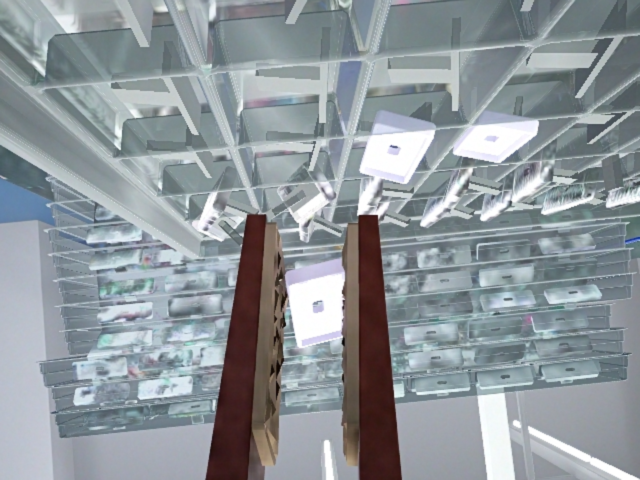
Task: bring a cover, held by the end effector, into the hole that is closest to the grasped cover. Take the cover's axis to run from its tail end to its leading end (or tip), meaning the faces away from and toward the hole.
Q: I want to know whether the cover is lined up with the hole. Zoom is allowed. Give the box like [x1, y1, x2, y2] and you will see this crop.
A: [140, 60, 480, 400]
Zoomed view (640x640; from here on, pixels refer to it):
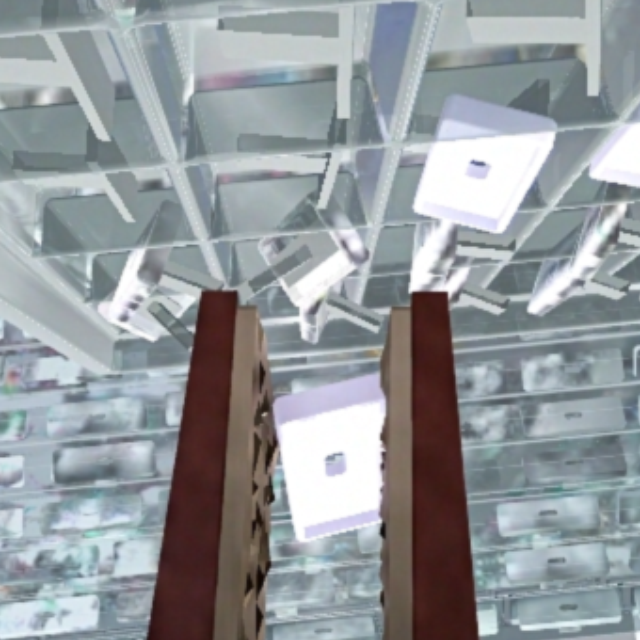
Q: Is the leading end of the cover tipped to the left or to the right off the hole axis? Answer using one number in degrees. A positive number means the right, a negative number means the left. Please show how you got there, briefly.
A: Leading end at (332, 452)
10 mm back along its center line: (354, 530)
If it were straight, that would be at (341, 538)
The difference has a component of 13.6 px to the right
At about 8.76 px/mm, that's 13.6 / 8.76 = 1.6 mm
Its tail end leans asin(1.6 / 10) = 9° that way, so its leading end points to the left
Answer: -9
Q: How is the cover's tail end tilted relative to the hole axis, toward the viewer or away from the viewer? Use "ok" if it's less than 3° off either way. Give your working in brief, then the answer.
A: If it were straight, the cover would be seen about 88° from end-on
It's seen about 66° from end-on
Its tail end leans 88 - 66 = 22° toward the viewer, so its leading end points away from the viewer
Answer: Toward
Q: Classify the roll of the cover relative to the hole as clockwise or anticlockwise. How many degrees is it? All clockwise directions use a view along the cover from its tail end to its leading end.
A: Clockwise, 1°
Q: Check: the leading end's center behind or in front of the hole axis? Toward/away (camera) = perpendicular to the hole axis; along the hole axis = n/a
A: Behind
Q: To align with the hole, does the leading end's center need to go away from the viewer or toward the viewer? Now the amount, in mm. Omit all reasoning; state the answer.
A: Toward, 2.3 mm
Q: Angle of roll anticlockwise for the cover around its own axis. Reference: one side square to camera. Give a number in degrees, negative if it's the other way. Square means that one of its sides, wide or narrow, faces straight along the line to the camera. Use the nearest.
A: -4
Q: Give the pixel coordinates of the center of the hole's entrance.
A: (287, 199)
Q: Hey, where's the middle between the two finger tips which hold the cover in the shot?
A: (328, 359)
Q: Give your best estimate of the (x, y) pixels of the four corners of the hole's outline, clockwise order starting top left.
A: (181, 167), (387, 148), (370, 224), (209, 240)
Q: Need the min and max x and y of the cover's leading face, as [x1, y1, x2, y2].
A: [270, 369, 383, 521]
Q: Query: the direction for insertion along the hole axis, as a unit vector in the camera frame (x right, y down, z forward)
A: [-0.10, -0.99, 0.11]
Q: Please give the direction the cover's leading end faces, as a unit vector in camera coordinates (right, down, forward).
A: [-0.25, -0.85, 0.47]
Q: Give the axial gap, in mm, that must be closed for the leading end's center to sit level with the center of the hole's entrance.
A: 29.8 mm
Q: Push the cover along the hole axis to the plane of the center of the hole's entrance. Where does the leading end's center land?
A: (307, 201)
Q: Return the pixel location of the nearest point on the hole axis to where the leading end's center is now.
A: (312, 453)
